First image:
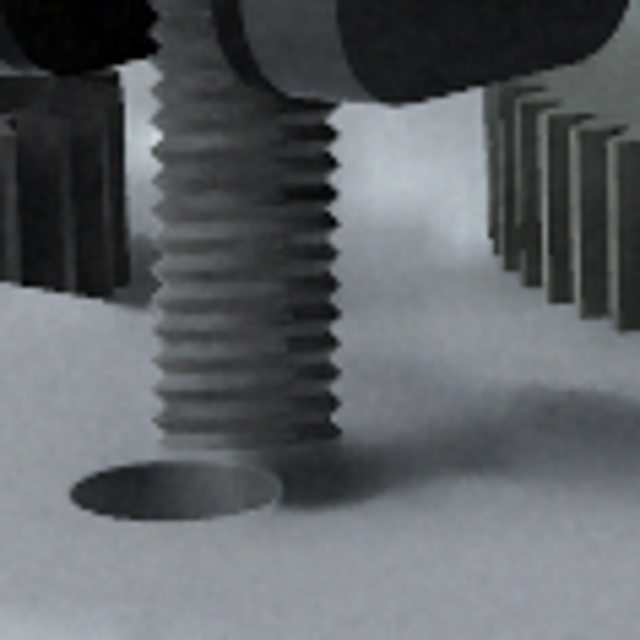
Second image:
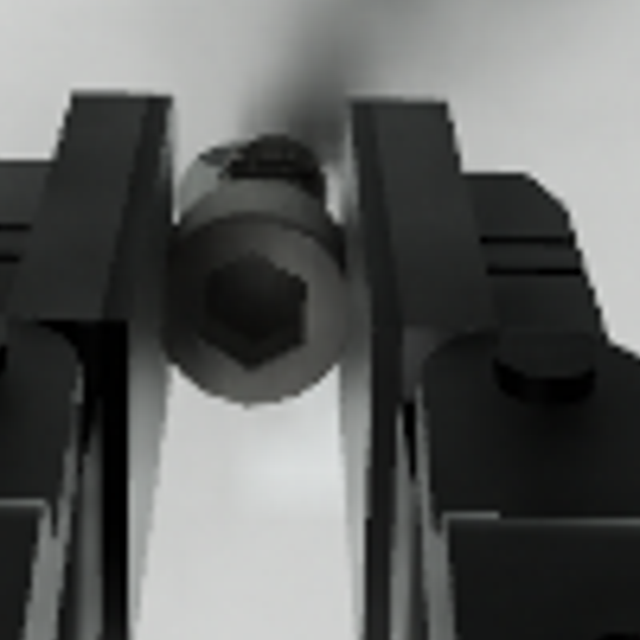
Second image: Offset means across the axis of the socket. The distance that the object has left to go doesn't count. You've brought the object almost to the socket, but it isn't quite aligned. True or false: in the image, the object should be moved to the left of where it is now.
True

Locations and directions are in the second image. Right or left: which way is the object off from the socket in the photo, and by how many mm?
Right, 2.7 mm

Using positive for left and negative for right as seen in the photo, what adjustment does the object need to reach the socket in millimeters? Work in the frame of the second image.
+2.7 mm

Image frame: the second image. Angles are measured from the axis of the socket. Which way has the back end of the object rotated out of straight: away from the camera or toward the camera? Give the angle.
Toward the camera, 12°

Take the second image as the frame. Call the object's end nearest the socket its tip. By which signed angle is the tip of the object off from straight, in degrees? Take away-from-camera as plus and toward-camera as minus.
+12°

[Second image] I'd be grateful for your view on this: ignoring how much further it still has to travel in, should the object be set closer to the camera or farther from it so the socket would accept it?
farther

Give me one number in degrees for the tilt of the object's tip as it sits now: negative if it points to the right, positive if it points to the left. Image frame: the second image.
-5°

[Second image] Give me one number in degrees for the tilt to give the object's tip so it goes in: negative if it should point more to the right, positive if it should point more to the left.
+5°

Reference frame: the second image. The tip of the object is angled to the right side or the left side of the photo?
It is angled to the right side.
